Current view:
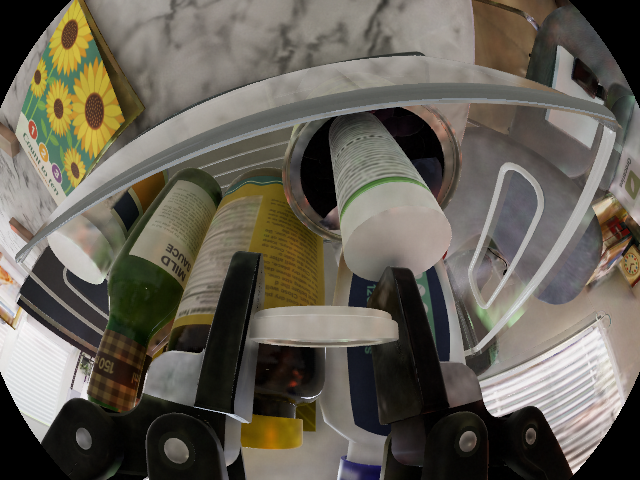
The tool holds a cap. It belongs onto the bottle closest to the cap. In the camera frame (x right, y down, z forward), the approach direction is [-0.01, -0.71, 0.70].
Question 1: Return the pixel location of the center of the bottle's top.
(399, 250)
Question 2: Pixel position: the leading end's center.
(322, 319)
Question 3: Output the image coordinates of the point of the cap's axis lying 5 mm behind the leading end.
(322, 340)
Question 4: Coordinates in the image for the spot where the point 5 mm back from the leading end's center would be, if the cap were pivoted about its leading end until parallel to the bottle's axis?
(323, 339)
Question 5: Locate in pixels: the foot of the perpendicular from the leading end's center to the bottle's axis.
(414, 300)
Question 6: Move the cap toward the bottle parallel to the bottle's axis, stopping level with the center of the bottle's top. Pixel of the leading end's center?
(321, 269)
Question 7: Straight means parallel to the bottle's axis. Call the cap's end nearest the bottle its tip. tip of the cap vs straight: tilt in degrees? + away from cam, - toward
-15.6°
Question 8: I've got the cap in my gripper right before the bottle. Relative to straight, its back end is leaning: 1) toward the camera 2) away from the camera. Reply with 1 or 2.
2
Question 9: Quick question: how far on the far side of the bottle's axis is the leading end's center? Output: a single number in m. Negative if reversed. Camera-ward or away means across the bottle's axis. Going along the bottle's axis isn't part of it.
+0.0025
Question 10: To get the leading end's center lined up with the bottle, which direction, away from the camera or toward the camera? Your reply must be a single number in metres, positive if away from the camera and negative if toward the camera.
-0.0025
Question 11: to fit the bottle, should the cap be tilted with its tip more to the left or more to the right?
left
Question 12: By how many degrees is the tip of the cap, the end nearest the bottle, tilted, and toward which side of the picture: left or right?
4.9° to the right
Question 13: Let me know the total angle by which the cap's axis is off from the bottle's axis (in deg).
16.3°
